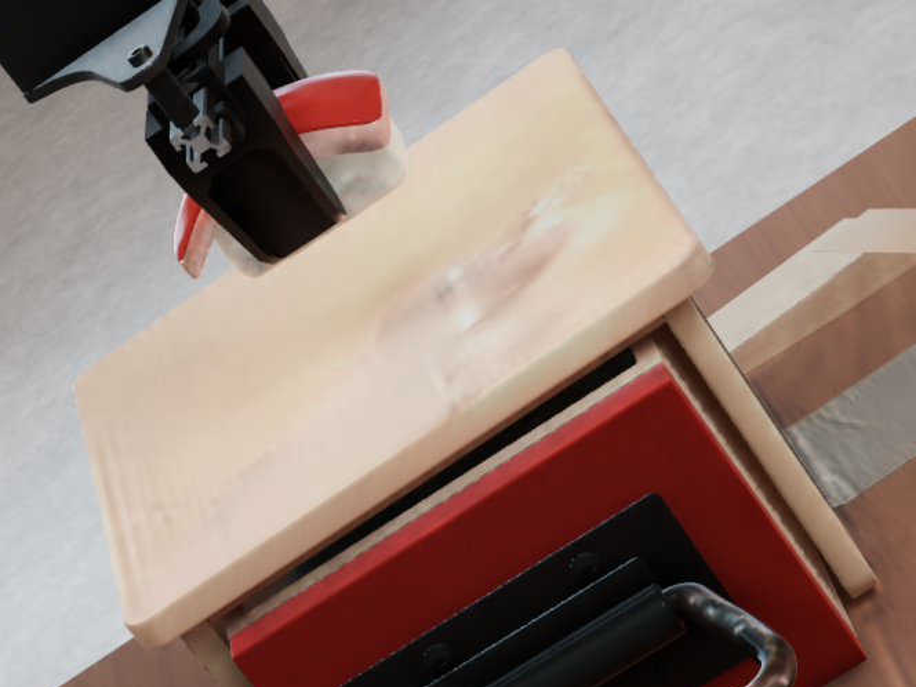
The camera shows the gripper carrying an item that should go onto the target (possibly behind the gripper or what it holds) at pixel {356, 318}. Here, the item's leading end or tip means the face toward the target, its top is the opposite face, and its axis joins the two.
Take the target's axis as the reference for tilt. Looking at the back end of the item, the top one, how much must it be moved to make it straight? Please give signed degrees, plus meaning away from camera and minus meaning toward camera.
-1.8°
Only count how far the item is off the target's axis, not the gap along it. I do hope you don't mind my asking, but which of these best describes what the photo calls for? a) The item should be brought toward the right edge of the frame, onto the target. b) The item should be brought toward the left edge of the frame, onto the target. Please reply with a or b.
b
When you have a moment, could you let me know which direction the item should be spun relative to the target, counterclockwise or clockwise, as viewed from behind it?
Counterclockwise
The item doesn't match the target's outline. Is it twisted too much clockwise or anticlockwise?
clockwise
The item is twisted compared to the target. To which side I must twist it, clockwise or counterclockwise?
Counterclockwise
